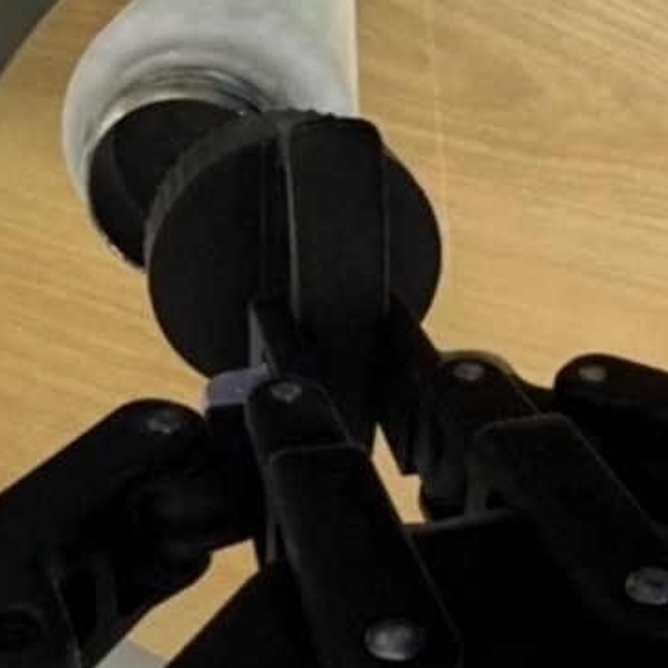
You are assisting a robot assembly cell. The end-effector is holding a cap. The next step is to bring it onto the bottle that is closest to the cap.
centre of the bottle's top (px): (185, 195)
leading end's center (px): (284, 239)
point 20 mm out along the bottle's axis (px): (170, 232)
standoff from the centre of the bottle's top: 1.13 cm
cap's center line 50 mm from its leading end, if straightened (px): (265, 360)
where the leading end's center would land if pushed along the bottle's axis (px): (288, 219)
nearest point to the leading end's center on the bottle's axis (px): (177, 215)

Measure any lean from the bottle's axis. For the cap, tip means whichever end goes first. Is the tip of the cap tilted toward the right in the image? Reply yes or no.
no

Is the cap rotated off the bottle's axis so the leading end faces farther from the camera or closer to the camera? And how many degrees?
farther, 8°

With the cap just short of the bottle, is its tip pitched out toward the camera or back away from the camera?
Back away from the camera
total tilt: 14°
